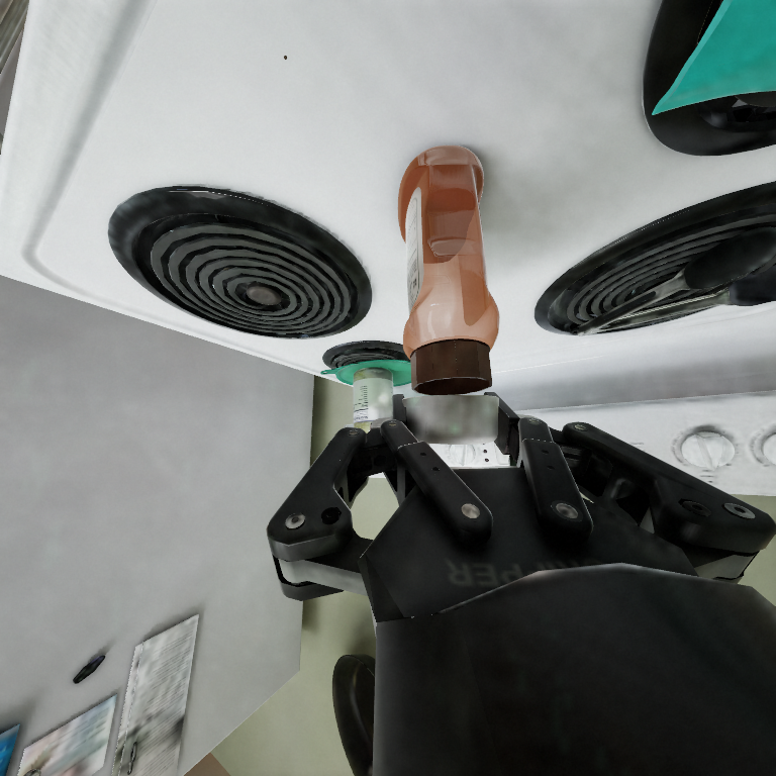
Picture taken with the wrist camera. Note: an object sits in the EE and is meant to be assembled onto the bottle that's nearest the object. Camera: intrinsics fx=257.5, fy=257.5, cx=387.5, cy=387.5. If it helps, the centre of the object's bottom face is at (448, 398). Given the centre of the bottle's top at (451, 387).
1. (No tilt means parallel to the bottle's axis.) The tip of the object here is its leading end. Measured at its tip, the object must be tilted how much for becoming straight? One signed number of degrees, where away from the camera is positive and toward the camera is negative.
+7°

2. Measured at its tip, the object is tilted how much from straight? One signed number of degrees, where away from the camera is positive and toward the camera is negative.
-7°

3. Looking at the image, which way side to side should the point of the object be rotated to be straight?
Left

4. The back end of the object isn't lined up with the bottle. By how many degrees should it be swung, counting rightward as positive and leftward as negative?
+2°

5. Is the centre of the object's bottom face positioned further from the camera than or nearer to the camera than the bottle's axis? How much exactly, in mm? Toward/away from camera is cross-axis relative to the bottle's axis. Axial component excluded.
Can't tell exactly from this view: somewhere between 11 mm nearer and 0 mm. I'd look again from closer, or from another side.
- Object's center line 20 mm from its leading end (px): (449, 433)
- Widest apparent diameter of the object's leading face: 97 px
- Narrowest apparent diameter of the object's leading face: 7 px
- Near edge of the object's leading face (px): (447, 394)
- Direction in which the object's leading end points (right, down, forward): [0.00, -0.99, 0.12]
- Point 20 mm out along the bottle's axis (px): (453, 420)

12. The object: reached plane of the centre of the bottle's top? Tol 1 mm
No
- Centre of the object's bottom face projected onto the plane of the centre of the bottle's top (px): (447, 386)
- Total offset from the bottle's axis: 6 mm
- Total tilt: 7°
